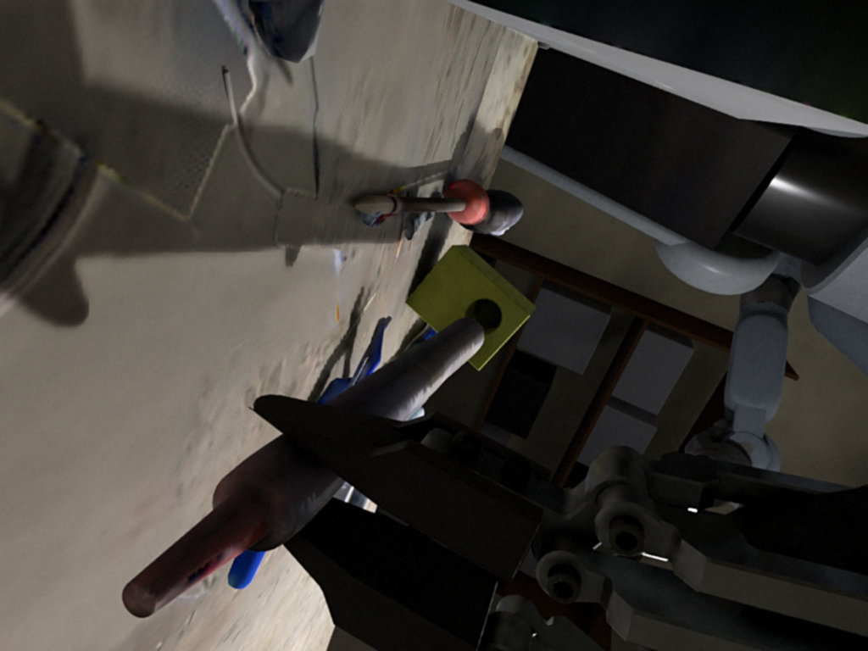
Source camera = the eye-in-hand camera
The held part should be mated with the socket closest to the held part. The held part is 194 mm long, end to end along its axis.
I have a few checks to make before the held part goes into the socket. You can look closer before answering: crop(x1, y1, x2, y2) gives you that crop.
crop(420, 270, 540, 390)
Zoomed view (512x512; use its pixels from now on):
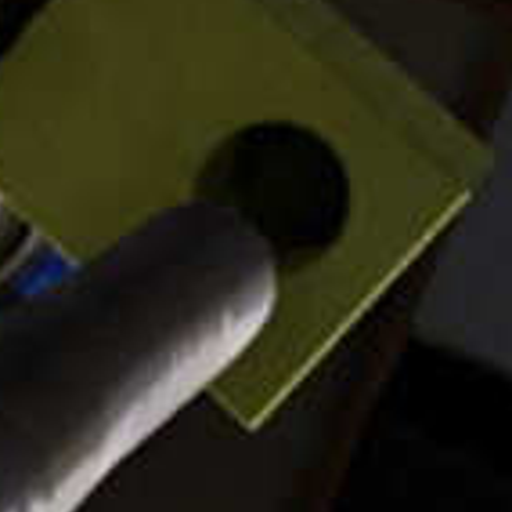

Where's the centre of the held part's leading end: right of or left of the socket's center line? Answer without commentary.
left

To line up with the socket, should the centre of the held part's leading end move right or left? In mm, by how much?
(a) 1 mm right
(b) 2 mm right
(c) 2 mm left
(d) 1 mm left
b

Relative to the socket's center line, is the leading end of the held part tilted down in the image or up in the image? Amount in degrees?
up, 1 degree

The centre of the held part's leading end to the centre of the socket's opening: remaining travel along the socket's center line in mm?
Can't tell exactly from nearly end-on: about 12 to 42 mm. A look from the side would settle it.
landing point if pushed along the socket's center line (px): [253, 233]
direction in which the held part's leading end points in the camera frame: [0.28, -0.17, 0.95]
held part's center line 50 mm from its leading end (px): [72, 383]
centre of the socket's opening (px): [268, 199]
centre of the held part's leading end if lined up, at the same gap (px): [213, 242]

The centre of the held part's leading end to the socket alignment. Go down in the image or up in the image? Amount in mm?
up, 4 mm
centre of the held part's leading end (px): [195, 280]
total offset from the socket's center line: 5 mm
